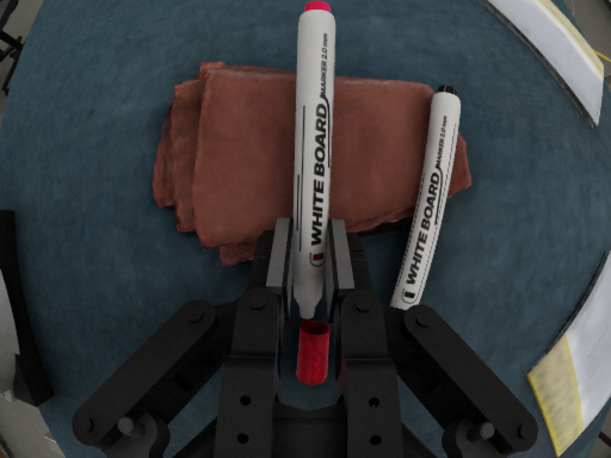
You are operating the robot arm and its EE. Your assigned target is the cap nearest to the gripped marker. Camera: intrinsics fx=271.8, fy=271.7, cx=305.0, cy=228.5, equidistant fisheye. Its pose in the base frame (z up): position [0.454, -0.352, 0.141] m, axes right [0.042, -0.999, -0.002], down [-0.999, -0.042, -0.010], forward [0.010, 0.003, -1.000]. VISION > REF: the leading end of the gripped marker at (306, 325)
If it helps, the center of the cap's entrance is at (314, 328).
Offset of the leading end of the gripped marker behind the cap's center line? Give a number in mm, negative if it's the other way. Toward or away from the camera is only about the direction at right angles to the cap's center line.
-3.2
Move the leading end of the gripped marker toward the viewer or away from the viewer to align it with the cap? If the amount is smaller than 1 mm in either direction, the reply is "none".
away
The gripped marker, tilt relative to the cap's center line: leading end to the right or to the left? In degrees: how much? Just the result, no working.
0 deg
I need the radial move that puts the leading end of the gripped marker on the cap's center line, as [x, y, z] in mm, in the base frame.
[0.5, -4.2, -3.0]
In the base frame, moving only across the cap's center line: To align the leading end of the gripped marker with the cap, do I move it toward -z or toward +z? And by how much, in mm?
-z, 3.0 mm
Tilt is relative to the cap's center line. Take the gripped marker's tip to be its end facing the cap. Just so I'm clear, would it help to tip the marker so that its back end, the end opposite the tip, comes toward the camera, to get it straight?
No
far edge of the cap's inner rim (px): (315, 321)
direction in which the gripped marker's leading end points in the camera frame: [-0.03, 0.96, 0.27]
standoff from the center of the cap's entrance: 3.0 mm
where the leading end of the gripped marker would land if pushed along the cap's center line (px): (306, 330)
